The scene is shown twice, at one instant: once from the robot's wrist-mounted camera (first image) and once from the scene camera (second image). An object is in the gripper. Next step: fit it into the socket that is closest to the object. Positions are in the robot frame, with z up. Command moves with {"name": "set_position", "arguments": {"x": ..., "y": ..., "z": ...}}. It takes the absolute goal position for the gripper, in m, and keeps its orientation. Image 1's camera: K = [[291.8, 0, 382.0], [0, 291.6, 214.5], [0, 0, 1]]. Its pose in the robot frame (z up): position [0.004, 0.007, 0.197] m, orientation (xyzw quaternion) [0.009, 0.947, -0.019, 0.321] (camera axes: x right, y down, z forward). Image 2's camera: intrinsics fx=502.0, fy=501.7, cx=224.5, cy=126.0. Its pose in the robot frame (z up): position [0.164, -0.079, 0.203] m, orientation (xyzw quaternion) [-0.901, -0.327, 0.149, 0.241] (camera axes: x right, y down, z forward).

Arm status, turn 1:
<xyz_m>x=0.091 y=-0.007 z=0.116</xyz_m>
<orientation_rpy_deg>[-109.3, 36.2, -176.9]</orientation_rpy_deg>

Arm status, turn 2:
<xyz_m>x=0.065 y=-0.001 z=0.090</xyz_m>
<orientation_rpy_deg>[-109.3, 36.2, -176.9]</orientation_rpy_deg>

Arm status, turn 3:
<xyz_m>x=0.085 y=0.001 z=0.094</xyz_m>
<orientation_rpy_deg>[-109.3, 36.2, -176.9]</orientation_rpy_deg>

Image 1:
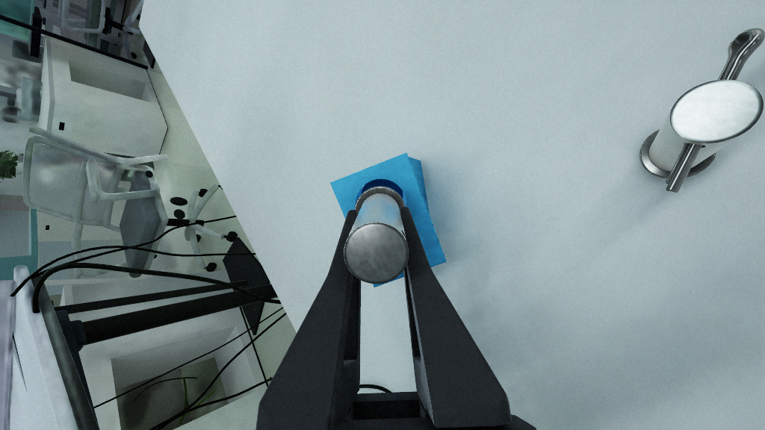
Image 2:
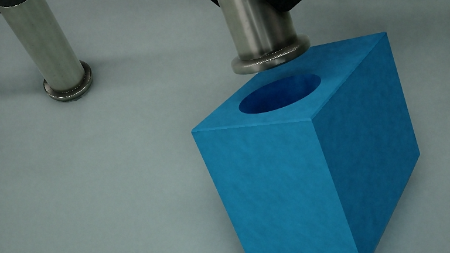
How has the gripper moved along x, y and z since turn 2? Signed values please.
x=0.020 y=0.002 z=0.004
